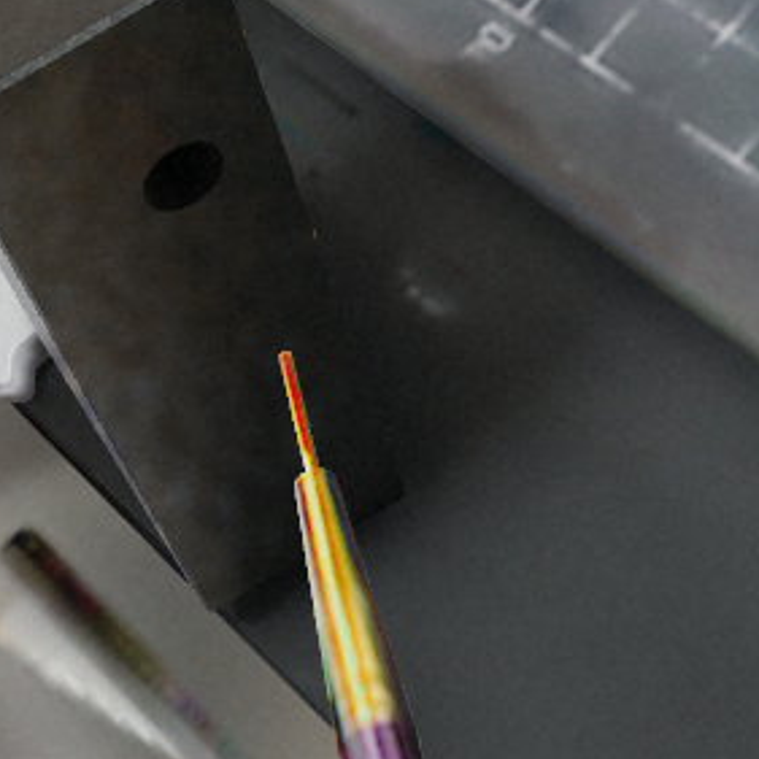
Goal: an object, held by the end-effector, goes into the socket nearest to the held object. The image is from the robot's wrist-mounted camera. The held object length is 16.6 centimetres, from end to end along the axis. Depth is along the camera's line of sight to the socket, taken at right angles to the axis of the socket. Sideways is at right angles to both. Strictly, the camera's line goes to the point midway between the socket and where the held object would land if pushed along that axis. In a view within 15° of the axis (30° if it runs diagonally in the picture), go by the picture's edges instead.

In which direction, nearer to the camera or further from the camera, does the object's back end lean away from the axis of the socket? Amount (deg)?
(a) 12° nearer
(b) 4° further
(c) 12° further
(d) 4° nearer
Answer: a
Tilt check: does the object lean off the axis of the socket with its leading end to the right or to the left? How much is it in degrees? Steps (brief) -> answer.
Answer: Leading end at [285, 355]
30 mm back along its center line: [358, 659]
If it were straight, that would be at [482, 644]
The difference has a component of 108.8 px to the left
At about 14.09 px/mm, that's 108.8 / 14.09 = 7.7 mm
Its back end leans asin(7.7 / 30) = 15° that way, so its leading end points to the right
Answer: right, 15°
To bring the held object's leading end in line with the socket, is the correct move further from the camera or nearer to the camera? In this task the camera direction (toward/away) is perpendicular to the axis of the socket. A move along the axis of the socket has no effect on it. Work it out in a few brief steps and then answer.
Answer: Leading end at [285, 355], socket at [183, 176]
Gap along the axis ≈ 13.8 mm
Pushed straight in, it lands at [204, 236]
Its miss has a component of 61.0 px further from the camera
Scale that way ≈ 7.72 px/mm
Offset = 61.0 / 7.72 = 7.9 mm
Answer: nearer
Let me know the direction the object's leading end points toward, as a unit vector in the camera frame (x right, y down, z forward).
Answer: [-0.16, -0.77, 0.61]
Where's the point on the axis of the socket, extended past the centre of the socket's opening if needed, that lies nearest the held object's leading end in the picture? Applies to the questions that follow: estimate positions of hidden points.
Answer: [266, 297]
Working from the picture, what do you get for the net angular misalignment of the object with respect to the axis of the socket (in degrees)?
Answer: 19°
